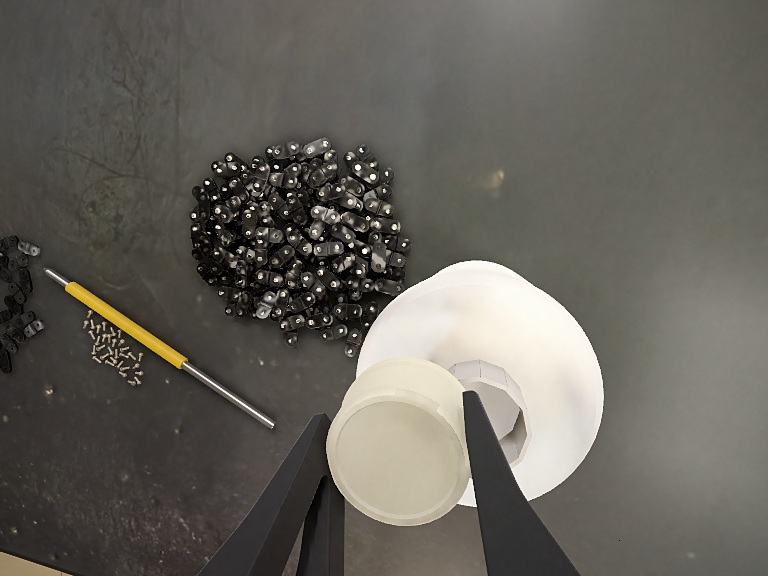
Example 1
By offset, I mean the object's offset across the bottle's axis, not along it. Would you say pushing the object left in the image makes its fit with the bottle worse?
Yes
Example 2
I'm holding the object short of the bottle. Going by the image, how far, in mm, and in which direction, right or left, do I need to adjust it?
20.5 mm, right
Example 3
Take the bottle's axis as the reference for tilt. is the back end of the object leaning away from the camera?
yes
